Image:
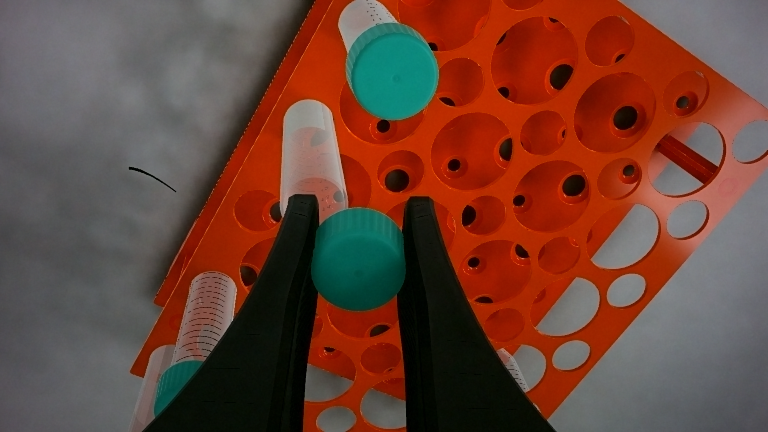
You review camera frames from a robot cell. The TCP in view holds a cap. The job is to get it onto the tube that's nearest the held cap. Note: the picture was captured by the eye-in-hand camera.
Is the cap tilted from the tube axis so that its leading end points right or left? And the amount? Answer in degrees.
6 deg right
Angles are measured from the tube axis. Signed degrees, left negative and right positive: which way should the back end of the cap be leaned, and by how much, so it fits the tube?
+6°
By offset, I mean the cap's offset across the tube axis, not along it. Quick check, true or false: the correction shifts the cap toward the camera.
True
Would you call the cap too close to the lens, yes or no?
No
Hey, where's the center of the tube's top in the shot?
(314, 205)
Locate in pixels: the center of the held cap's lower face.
(358, 249)
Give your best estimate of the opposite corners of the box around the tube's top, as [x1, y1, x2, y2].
[280, 174, 347, 235]
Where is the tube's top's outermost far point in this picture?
(318, 235)
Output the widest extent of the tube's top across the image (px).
68
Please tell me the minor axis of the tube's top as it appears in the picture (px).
60
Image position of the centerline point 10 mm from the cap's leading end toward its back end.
(358, 272)
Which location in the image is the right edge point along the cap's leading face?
(405, 245)
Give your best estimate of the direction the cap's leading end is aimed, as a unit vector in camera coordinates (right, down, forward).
[-0.03, -0.43, 0.90]
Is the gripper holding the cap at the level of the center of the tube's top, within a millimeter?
no
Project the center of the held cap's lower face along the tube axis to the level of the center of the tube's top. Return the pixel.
(352, 213)
